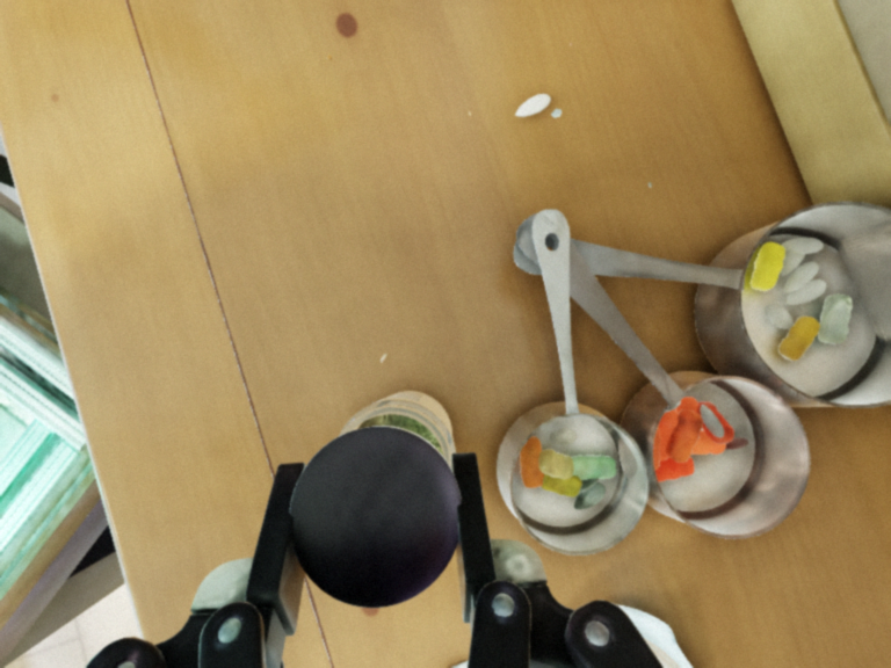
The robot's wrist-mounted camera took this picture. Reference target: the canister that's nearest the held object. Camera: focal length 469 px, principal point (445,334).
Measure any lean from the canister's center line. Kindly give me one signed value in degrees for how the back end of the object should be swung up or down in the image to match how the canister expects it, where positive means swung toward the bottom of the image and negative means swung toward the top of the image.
+6°
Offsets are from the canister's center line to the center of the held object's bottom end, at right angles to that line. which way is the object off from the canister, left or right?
left
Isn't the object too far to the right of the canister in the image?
No
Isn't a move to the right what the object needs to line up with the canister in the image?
Yes
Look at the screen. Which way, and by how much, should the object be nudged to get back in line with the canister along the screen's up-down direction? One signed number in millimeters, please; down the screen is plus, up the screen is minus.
-7.0 mm
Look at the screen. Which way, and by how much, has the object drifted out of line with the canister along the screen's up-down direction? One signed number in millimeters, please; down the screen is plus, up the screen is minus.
+7.0 mm
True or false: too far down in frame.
True
